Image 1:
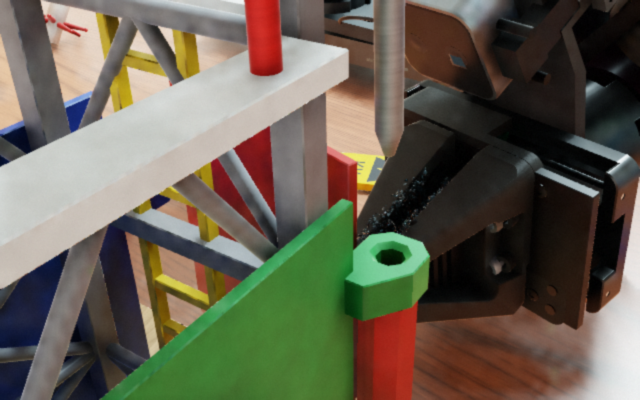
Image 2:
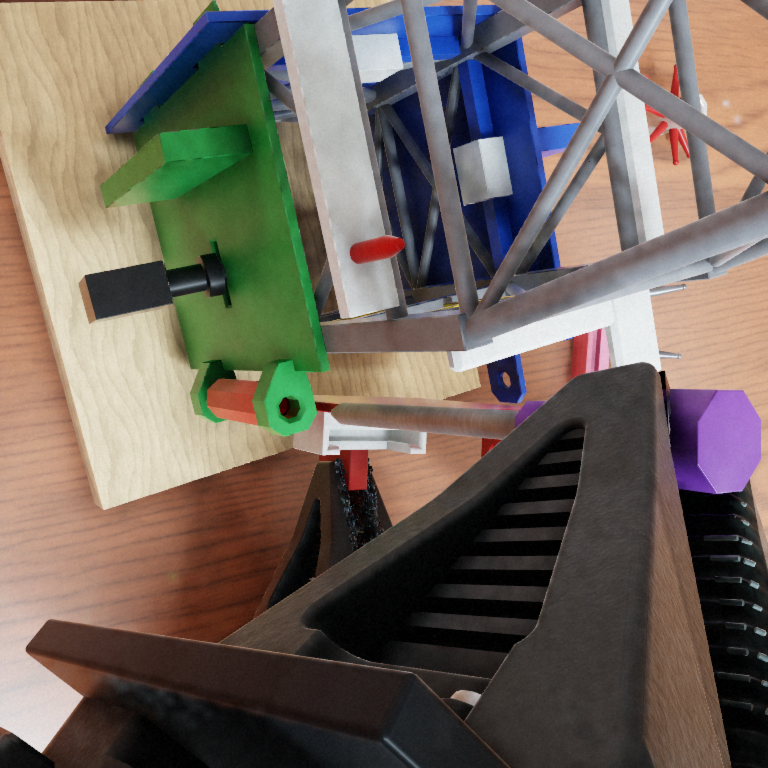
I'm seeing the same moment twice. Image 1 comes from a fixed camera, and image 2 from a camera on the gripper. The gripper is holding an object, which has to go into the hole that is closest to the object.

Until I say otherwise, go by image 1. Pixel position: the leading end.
(389, 155)

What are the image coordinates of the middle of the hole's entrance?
(390, 253)

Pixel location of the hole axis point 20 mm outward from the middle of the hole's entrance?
(393, 177)

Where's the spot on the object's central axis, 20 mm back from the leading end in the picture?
(389, 66)

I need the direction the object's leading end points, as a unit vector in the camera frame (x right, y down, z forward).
[0.05, 0.85, 0.53]

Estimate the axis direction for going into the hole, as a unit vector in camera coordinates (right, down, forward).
[0.02, 0.85, 0.52]

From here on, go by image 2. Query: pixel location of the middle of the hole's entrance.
(291, 407)

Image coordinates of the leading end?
(333, 412)

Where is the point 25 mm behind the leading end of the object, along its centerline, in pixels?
(381, 416)

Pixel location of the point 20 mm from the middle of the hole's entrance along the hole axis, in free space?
(321, 411)

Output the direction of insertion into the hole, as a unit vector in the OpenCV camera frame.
[-0.51, -0.03, 0.86]

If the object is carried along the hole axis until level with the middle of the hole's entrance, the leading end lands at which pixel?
(296, 408)

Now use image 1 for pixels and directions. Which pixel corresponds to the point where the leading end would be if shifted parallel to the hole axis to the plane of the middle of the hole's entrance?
(386, 250)

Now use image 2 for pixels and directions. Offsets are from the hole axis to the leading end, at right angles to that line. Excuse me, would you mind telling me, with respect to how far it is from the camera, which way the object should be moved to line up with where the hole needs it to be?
Nearer the camera

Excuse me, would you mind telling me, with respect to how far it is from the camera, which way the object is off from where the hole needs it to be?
Too far from the camera

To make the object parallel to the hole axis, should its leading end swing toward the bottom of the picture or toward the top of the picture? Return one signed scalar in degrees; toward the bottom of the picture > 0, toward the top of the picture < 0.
-1

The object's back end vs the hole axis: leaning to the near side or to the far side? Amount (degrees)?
1° to the far side

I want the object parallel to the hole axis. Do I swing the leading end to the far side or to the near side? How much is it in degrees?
1° to the far side

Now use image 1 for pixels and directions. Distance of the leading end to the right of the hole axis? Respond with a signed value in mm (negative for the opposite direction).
-1.0

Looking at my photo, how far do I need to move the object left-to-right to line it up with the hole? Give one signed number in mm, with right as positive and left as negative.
+1.0 mm
